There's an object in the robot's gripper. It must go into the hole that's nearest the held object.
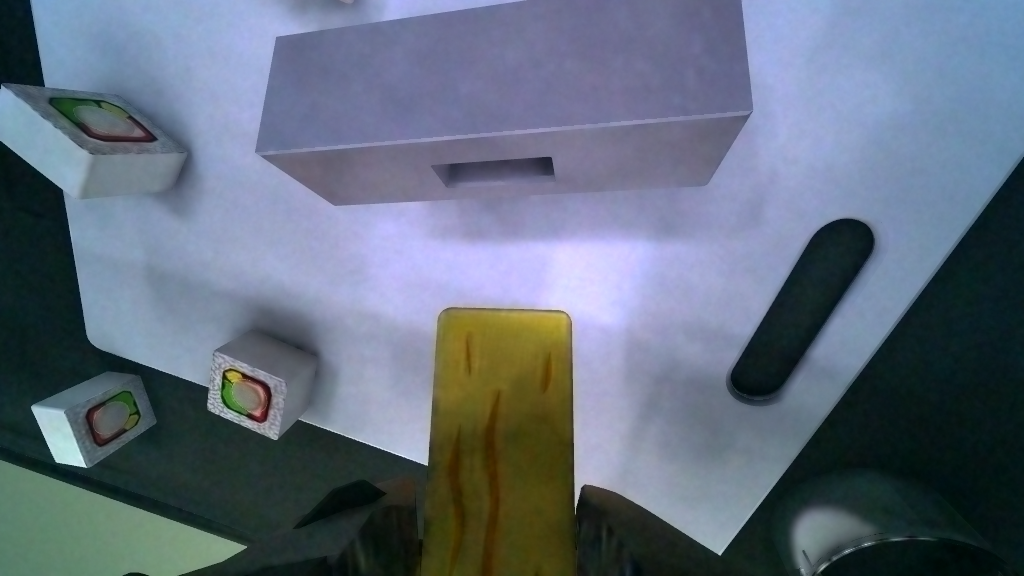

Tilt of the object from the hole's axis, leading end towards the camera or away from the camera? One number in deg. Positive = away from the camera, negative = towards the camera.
2
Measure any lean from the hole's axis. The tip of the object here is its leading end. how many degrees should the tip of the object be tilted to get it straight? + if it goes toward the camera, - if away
+2°
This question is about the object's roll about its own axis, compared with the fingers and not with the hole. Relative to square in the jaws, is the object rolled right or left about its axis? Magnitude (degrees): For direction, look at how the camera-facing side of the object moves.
5° right
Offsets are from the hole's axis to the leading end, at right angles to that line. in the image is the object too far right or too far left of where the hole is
too far right
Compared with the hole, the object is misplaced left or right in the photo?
Right
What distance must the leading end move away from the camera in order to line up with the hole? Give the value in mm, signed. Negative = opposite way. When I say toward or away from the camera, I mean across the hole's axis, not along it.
1.9
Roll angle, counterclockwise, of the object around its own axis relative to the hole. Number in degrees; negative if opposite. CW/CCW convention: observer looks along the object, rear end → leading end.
-14
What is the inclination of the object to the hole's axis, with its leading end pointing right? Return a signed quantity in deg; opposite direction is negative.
-1
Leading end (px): (504, 312)
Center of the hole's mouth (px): (494, 173)
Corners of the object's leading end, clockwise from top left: (439, 305), (571, 309), (561, 319), (445, 315)
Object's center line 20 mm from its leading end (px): (502, 416)
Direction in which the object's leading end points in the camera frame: [0.02, -0.97, 0.25]
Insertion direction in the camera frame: [0.03, -0.98, 0.21]
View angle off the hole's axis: 62°
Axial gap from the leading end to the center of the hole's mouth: 31.6 mm
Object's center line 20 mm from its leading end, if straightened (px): (501, 415)
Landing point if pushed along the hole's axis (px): (509, 170)
